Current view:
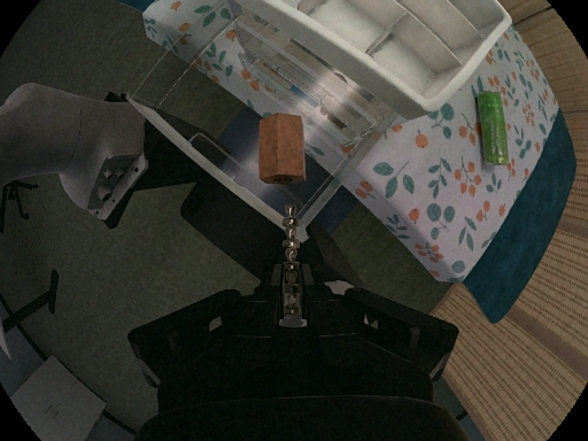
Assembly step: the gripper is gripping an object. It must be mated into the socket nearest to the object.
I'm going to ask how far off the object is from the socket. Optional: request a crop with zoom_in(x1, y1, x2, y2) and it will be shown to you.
zoom_in(230, 160, 360, 290)
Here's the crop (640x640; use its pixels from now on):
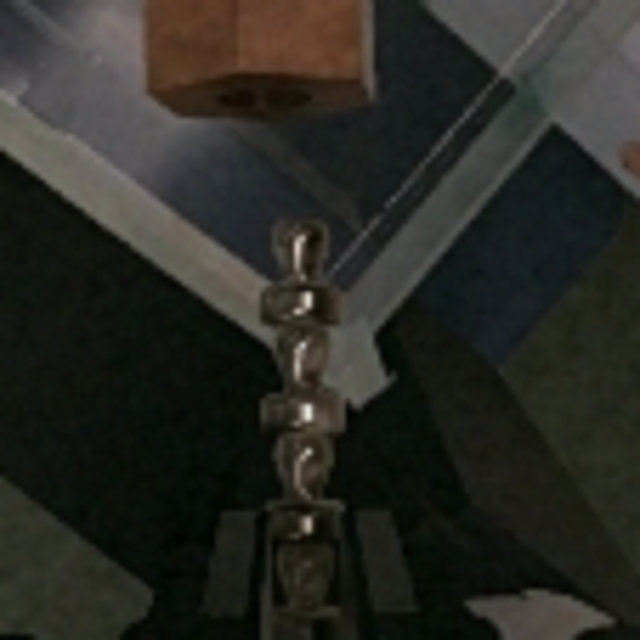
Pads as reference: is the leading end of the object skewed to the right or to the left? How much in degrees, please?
0°
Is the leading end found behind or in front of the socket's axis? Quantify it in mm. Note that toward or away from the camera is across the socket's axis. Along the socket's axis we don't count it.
Unclear from this view: probably between 8 mm in front and 9 mm behind. A closer look or another angle would help.
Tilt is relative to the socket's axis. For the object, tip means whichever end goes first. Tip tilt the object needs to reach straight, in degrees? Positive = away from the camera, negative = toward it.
-6°
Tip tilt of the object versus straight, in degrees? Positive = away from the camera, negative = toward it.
+6°
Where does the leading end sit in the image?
(300, 222)
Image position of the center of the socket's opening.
(264, 99)
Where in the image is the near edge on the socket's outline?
(263, 88)
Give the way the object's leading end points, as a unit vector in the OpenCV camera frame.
[-0.02, -0.99, 0.15]
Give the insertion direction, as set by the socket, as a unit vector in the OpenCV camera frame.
[-0.03, -1.00, 0.05]
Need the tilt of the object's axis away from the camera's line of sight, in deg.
78°
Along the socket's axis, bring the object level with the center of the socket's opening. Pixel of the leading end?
(296, 93)
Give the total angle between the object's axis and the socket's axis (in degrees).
6°
